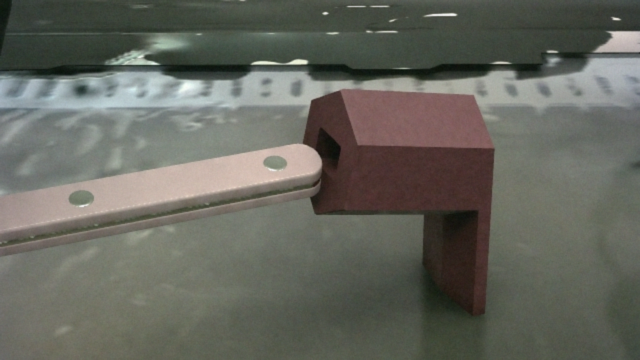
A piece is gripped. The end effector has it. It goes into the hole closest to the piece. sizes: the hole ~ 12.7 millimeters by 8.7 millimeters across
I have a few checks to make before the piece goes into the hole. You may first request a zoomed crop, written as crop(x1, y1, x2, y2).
crop(180, 60, 380, 260)
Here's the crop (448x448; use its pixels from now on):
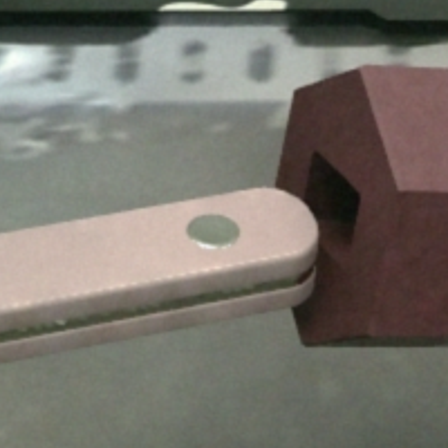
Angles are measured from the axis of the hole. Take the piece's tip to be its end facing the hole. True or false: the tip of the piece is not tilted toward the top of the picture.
False
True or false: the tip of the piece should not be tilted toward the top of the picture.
True
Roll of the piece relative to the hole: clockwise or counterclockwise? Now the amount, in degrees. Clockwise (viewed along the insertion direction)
Clockwise, 15°
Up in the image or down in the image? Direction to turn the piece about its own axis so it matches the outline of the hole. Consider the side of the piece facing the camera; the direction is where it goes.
Up
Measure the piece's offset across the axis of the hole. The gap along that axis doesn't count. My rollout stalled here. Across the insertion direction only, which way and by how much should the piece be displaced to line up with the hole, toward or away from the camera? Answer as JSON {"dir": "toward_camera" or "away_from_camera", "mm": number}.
{"dir": "toward_camera", "mm": 1}
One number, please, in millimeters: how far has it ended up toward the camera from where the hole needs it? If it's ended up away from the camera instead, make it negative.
-1 mm
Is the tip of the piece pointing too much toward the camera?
Yes
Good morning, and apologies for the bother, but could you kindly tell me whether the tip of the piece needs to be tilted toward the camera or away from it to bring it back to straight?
Away
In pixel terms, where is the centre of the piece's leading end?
(312, 240)
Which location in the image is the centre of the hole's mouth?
(329, 208)
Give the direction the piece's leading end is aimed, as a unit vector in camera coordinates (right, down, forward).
[0.93, -0.17, 0.33]
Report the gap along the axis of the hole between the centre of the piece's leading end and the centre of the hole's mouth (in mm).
1 mm
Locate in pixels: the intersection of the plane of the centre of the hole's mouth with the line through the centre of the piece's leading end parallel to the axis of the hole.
(323, 240)
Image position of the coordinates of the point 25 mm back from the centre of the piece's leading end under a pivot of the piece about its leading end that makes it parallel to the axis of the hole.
(90, 237)
